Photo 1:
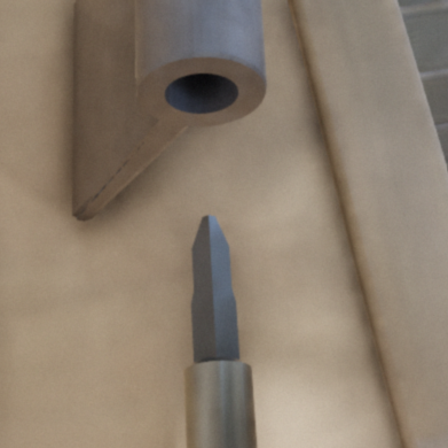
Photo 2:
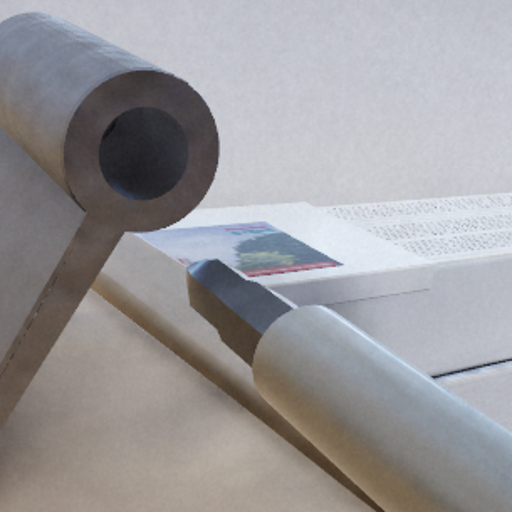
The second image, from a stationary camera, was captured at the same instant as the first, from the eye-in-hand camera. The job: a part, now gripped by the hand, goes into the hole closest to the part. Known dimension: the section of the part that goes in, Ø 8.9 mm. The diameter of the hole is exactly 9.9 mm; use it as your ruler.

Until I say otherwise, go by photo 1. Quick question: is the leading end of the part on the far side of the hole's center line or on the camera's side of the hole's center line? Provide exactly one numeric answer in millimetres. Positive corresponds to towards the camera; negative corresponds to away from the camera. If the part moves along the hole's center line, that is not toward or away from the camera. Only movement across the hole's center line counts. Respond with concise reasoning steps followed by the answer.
Photo 1: leading end at (208, 218), hole at (201, 94)
Photo 2: leading end at (194, 271), hole at (144, 154)
Let g be the gap along the axis, d the offset away from photo 1's camera, and s the offset to the right in photo 1
s ≈ 0.3 mm
In photo 1 it looks 16.4 mm out along the axis: 0.85 g + 0.52 d = 16.4
In photo 2 it looks 6.3 mm across the axis (down is positive): 0.83 d - 0.55 s = 6.3
Solving: g = 14.5 mm, d = 7.8 mm
Answer: -7.8

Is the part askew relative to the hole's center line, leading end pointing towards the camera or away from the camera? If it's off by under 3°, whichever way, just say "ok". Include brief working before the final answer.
If it were straight, the part would be seen about 66° from end-on
It's seen about 64° from end-on
Its tail end leans 66 - 64 = 2° towards the camera, so its leading end points away from the camera
Answer: ok

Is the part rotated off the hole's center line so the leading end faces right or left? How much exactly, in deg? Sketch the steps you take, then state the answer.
Leading end at (208, 218)
30 mm back along its center line: (220, 434)
If it were straight, that would be at (217, 435)
The difference has a component of 3.3 px right
At about 7.89 px/mm, that's 3.3 / 7.89 = 0.4 mm
Its tail end leans asin(0.4 / 30) = 1° that way, so its leading end points left
Answer: 1° left
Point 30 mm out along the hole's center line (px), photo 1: (209, 308)
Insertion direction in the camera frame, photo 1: [-0.04, -0.95, 0.30]
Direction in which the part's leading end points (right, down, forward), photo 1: [-0.05, -0.95, 0.32]
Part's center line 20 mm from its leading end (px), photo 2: (292, 350)
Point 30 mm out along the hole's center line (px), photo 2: (271, 246)
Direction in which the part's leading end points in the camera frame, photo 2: [-0.49, -0.40, 0.77]
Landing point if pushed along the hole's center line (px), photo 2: (144, 226)
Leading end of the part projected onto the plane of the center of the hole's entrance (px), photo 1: (205, 124)
